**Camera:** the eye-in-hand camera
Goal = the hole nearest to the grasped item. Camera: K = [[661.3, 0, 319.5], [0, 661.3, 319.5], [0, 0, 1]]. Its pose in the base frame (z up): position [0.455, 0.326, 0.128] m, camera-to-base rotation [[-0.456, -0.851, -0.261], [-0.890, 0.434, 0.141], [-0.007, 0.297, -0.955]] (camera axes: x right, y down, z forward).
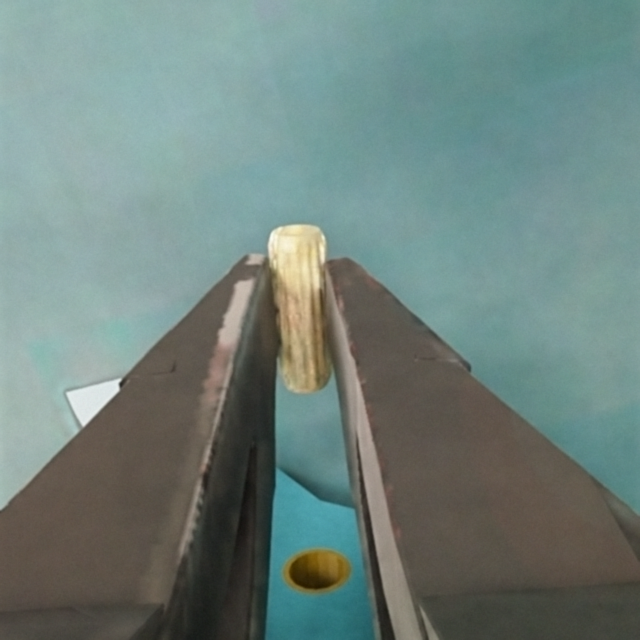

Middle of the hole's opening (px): (316, 570)
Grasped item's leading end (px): (307, 382)
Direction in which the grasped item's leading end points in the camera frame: [0.06, 0.93, 0.37]
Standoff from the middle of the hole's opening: 33.6 mm
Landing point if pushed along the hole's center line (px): (318, 570)
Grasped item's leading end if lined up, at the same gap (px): (304, 383)
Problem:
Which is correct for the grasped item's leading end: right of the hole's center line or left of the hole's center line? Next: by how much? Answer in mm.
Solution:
Right, 0.3 mm
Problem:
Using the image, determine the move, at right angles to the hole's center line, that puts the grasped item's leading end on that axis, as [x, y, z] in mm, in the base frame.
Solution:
[0.1, 0.3, 0.0]
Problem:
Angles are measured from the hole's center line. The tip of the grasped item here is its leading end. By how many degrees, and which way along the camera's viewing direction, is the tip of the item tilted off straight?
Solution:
5° away from the camera
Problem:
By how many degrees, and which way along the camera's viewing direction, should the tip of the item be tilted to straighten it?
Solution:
5° toward the camera
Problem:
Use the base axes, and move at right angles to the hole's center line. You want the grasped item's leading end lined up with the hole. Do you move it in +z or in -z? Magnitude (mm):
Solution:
0.0 mm
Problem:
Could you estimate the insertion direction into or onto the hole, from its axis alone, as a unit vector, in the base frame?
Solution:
[-0.91, 0.41, 0.00]
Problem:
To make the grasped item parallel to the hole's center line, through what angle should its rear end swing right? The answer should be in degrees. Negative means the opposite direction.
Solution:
0
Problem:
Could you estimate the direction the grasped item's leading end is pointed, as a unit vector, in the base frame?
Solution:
[-0.91, 0.41, -0.08]
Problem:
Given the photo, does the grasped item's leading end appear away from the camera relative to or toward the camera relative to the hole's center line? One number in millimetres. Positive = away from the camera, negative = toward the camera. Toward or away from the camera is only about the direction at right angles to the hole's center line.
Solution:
-0.1
